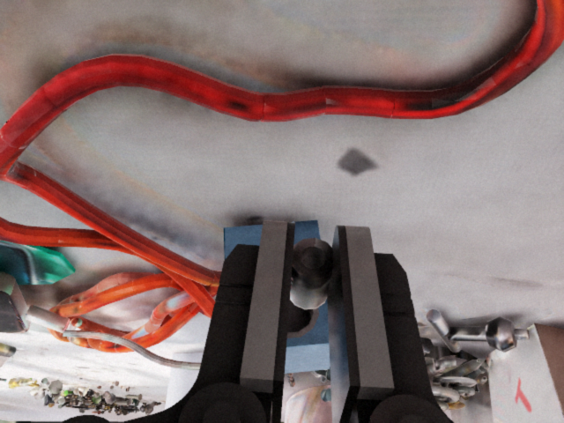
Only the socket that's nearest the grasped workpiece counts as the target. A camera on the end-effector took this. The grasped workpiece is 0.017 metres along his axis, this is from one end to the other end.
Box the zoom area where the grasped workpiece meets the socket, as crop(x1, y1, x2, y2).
crop(220, 243, 400, 423)
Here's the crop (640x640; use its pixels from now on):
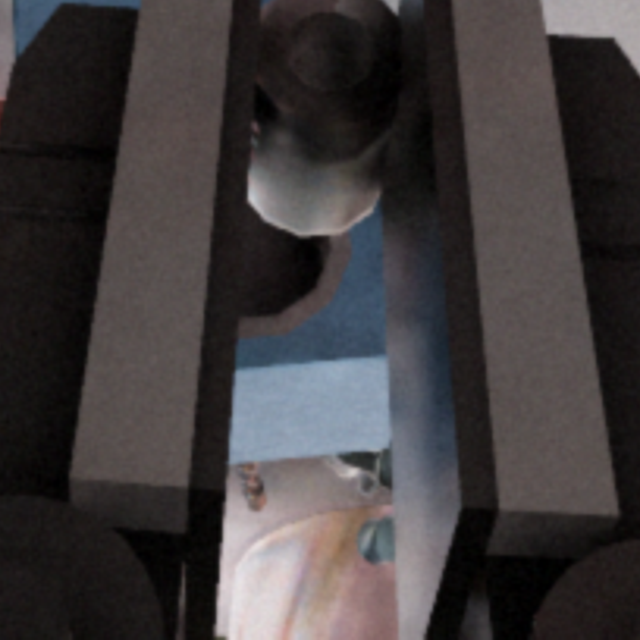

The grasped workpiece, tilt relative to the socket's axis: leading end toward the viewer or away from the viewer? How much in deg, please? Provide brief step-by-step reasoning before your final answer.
Leading end at (310, 176)
10 mm back along its center line: (321, 107)
If it were straight, that would be at (316, 116)
The difference has a component of 9.2 px away from the viewer
At about 14.11 px/mm, that's 9.2 / 14.11 = 0.7 mm
Its rear end leans asin(0.7 / 10) = 4° that way, so its leading end points toward the viewer
=> 4° toward

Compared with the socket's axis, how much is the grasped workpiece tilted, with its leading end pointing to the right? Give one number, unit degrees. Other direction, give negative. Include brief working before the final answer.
Leading end at (310, 176)
10 mm back along its center line: (321, 107)
If it were straight, that would be at (316, 116)
The difference has a component of 4.4 px to the right
At about 15.47 px/mm, that's 4.4 / 15.47 = 0.3 mm
Its rear end leans asin(0.3 / 10) = 2° that way, so its leading end points to the left
=> -2

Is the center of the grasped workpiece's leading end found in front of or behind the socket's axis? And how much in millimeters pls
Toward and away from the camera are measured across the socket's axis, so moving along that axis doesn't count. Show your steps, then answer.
Leading end at (310, 176), socket at (247, 236)
Gap along the axis ≈ 25.5 mm
Pushed straight in, it lands at (298, 296)
Its miss has a component of 56.6 px toward the viewer
Scale that way ≈ 11.48 px/mm
Offset = 56.6 / 11.48 = 4.9 mm
=> 4.9 mm in front
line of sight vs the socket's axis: 21°
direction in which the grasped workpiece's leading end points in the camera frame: [-0.02, 0.60, 0.80]
